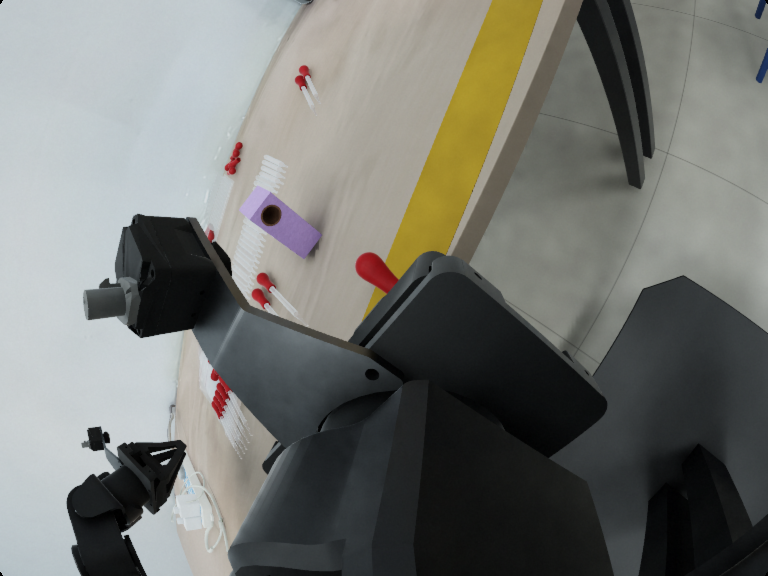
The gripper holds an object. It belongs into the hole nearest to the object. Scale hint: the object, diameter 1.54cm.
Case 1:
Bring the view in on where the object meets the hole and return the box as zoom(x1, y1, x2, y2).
zoom(230, 170, 410, 350)
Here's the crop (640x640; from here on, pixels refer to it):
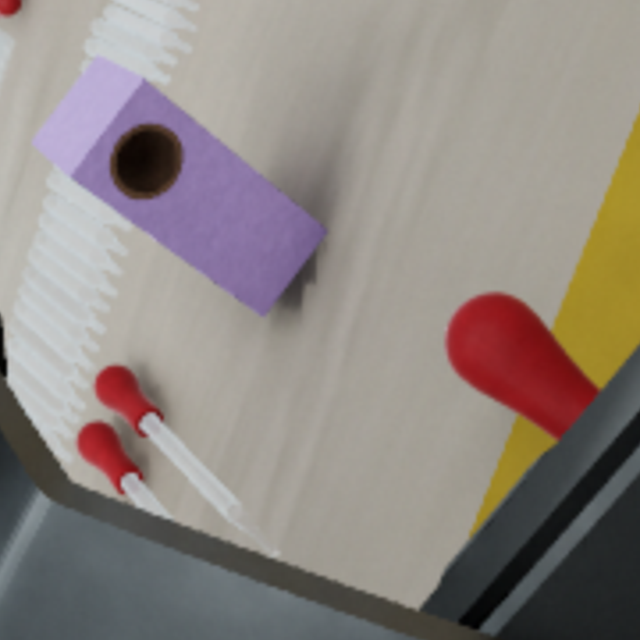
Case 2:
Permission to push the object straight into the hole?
Not yet. Swing the object's tail end 20° left and 31° toward the top of the picture, pivoting on its leading end. Shift the object 6 mm left and 6 mm toward the bottom of the picture. Then guide it straight in.
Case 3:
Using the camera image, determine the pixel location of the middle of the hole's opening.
(146, 161)
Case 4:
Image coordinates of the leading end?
(457, 309)
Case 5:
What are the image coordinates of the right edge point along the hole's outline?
(177, 153)
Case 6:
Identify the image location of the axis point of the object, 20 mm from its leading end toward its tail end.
(553, 393)
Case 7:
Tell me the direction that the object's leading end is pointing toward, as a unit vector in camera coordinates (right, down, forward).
[-0.75, -0.65, 0.08]
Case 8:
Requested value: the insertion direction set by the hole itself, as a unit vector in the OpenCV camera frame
[-0.61, -0.41, 0.68]
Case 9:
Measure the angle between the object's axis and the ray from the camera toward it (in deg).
78°
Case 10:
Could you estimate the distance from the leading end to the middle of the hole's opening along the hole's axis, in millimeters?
128 mm
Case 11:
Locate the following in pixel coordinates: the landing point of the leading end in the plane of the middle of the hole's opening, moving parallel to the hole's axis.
(167, 132)
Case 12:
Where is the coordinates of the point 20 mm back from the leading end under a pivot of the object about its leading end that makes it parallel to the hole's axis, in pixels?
(534, 357)
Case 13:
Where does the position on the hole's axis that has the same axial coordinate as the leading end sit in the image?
(425, 355)
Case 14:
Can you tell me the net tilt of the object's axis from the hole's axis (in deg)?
38°
